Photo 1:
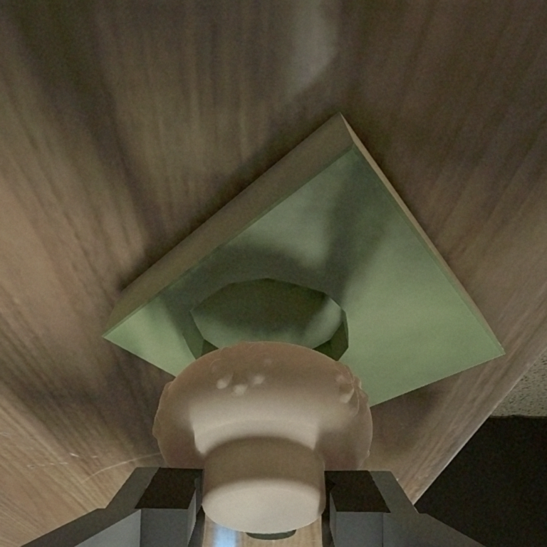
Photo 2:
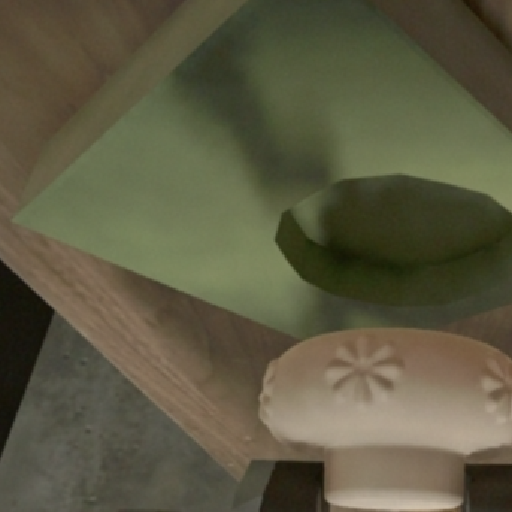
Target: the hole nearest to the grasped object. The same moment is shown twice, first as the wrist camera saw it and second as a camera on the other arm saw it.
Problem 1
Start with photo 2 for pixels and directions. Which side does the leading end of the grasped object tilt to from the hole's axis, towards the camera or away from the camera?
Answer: Towards

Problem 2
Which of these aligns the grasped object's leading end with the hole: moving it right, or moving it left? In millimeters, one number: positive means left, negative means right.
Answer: +0.4

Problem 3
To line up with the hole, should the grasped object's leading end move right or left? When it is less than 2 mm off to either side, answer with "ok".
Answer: ok

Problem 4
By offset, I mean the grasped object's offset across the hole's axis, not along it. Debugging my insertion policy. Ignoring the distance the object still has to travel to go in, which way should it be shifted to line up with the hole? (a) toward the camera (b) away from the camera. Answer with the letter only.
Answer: a

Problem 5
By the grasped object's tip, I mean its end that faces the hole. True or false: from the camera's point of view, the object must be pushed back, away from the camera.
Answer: False
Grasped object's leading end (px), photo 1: [265, 397]
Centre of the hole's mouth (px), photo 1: [267, 340]
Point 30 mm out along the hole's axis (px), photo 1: [266, 432]
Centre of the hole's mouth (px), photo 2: [401, 252]
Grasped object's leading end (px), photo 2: [398, 361]
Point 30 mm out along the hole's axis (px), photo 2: [395, 385]
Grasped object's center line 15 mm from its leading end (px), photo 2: [395, 437]
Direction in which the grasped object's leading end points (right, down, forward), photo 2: [0.03, -0.89, 0.46]
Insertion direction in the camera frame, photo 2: [0.03, -0.85, 0.53]
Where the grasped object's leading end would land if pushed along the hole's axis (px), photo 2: [402, 264]
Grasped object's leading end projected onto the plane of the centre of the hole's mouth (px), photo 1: [266, 330]
